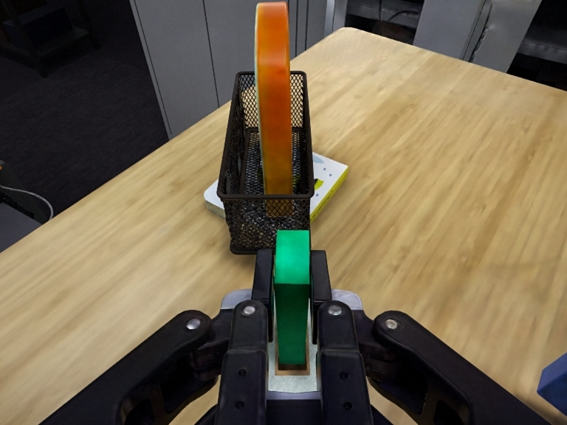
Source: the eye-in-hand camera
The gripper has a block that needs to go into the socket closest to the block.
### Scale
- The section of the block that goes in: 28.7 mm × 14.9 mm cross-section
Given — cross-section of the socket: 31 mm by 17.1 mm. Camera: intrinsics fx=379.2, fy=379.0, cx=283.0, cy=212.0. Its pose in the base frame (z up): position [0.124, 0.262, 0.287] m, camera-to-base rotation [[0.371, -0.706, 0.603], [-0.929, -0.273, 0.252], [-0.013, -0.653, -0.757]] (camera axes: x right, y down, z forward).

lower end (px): (292, 340)
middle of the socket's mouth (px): (292, 344)
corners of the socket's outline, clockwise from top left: (278, 320), (305, 320), (307, 370), (277, 370)
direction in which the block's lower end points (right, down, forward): [0.01, 0.67, 0.74]
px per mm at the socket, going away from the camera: 1.6
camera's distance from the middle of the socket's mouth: 24.4 cm
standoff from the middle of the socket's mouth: 1 mm
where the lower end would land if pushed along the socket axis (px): (292, 341)
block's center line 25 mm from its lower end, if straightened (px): (292, 323)
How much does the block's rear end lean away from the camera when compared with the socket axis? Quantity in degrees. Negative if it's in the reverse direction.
1
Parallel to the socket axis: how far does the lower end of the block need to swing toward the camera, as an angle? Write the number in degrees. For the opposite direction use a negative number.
-1
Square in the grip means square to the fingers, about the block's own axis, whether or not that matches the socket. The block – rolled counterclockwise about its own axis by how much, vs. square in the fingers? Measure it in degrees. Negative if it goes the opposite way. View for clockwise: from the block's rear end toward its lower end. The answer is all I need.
-1
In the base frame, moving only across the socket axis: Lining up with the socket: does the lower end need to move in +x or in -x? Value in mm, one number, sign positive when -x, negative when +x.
2
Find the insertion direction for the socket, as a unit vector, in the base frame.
[0.00, 0.00, -1.00]
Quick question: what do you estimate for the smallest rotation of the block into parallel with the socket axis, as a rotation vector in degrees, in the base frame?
[1, -1, 0]
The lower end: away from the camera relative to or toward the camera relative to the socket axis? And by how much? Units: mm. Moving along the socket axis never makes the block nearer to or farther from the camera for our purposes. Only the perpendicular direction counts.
2 mm away
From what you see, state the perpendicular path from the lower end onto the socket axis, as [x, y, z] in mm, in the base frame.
[-1.6, -0.5, 0.0]
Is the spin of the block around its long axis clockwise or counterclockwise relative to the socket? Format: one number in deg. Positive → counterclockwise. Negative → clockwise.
-2
